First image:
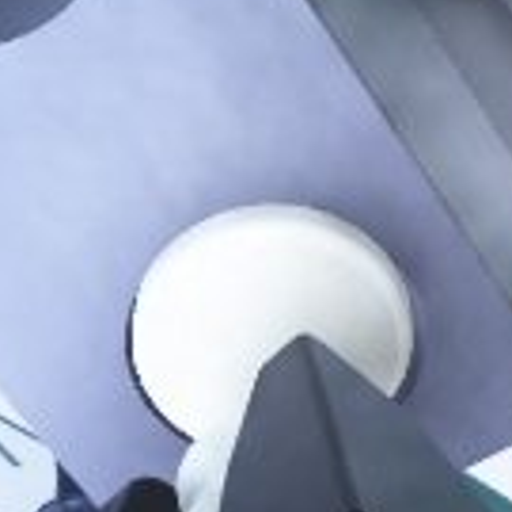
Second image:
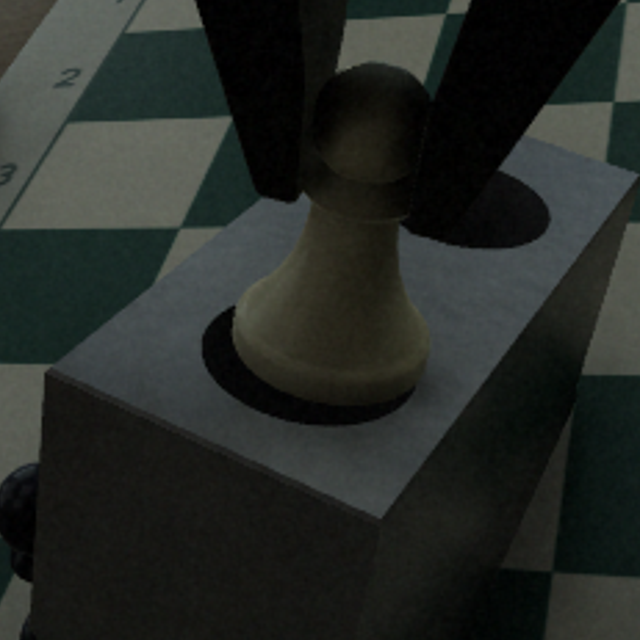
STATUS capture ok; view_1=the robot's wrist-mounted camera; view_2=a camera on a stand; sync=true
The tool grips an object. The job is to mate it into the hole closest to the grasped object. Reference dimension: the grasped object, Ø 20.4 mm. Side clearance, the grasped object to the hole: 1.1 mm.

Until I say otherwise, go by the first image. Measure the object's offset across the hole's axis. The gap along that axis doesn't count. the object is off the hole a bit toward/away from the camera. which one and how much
toward, 2 mm

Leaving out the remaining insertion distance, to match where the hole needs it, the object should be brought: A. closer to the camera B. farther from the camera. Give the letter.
B

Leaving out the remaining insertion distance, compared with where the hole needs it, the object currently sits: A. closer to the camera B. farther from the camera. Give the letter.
A
